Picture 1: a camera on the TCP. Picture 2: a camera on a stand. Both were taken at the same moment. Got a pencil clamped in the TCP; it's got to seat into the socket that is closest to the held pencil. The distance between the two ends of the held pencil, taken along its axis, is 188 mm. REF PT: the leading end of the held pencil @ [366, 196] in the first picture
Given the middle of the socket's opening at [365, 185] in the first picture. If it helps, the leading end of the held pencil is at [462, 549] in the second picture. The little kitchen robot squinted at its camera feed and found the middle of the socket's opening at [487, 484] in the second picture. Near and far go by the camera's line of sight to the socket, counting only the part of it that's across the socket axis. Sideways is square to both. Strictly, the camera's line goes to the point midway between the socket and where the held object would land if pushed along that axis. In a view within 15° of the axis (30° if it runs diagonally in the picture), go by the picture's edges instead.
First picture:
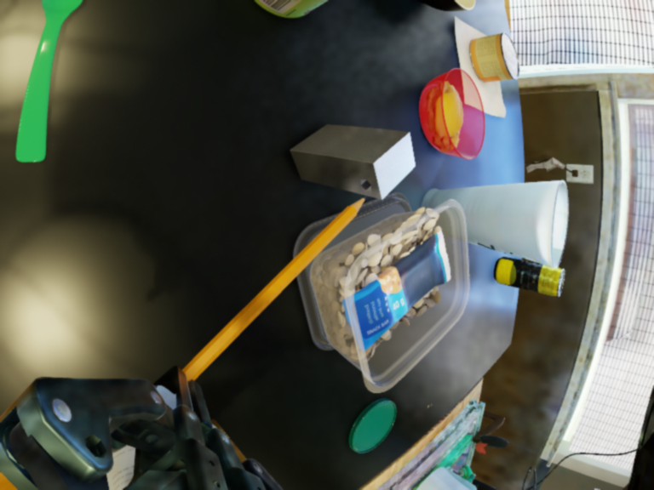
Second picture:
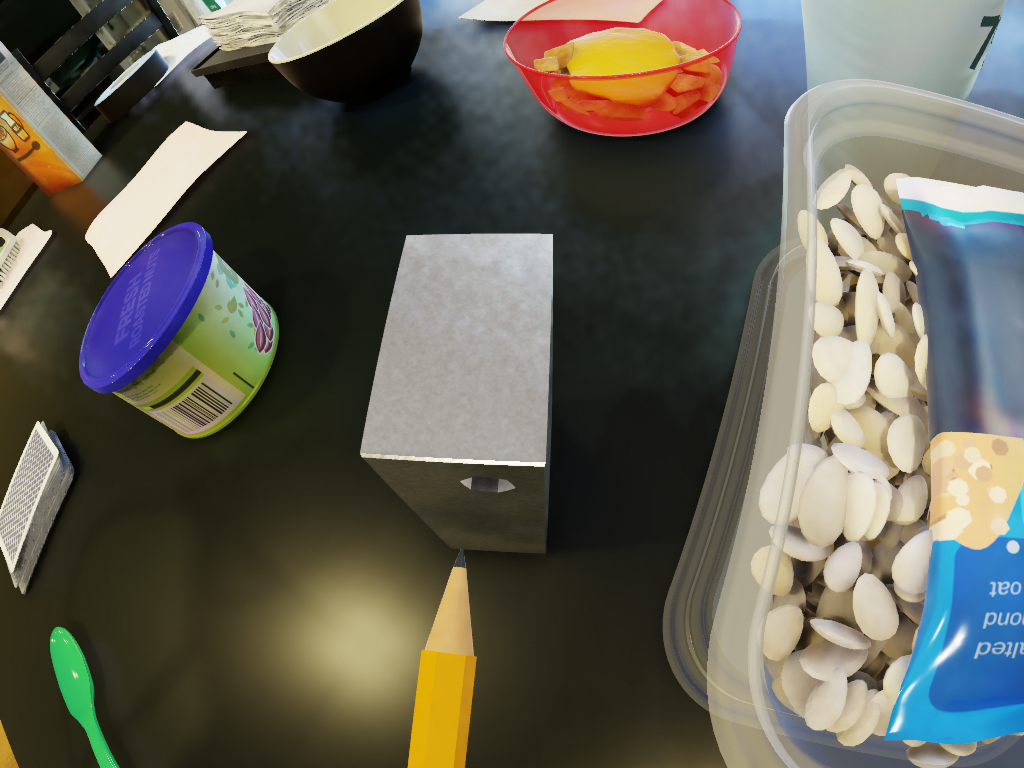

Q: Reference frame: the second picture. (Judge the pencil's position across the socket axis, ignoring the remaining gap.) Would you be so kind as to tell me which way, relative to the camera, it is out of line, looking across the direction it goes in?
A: Toward the camera
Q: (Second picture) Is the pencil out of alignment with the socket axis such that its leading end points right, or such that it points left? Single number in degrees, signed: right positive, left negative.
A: +2
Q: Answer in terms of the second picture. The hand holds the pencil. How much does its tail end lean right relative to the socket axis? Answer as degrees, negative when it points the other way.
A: -2
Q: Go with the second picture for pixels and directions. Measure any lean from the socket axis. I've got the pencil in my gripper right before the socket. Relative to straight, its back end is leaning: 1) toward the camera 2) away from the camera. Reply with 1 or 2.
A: 1
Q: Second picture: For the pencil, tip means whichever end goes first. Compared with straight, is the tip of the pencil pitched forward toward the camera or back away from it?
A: The tip is pitched back away from the camera.
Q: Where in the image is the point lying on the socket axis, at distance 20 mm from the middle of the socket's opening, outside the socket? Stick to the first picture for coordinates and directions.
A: [348, 200]
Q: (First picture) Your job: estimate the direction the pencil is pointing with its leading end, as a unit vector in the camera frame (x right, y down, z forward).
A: [0.62, -0.63, 0.47]
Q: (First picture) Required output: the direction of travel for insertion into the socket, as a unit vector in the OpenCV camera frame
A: [0.65, -0.63, 0.42]
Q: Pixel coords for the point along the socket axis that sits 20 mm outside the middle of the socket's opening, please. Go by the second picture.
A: [478, 597]
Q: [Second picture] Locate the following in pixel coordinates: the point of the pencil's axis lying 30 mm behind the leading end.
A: [438, 745]
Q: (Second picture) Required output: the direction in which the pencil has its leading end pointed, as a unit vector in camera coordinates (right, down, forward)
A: [0.09, -0.86, 0.50]
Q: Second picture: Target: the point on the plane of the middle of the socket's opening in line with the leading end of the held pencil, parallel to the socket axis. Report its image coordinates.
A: [469, 464]
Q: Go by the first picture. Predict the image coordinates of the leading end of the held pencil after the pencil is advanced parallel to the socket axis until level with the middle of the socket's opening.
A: [377, 185]
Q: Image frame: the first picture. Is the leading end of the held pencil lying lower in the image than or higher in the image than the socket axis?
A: lower
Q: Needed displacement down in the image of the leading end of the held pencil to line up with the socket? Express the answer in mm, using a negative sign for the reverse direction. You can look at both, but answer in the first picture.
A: -6.0
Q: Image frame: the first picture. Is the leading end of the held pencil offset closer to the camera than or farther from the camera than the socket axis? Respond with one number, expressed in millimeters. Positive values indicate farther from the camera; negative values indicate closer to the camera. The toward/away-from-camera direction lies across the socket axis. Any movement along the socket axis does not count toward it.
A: -9.1
